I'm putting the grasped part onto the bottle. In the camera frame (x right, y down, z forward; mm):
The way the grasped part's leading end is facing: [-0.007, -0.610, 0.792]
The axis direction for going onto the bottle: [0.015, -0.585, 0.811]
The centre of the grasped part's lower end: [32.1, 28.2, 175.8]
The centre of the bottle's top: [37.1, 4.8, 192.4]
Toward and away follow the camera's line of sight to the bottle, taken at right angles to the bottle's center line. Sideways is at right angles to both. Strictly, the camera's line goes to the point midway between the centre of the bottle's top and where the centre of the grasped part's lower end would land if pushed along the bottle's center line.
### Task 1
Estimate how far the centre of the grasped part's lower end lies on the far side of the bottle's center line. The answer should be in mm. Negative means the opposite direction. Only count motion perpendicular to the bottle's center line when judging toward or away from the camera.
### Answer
7.8

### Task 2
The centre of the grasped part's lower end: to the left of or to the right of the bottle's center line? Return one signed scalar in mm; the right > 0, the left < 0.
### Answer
-6.8

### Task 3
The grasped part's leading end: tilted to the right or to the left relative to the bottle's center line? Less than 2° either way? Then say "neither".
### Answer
neither

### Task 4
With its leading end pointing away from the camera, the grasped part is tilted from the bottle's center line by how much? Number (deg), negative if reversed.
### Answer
-2.1
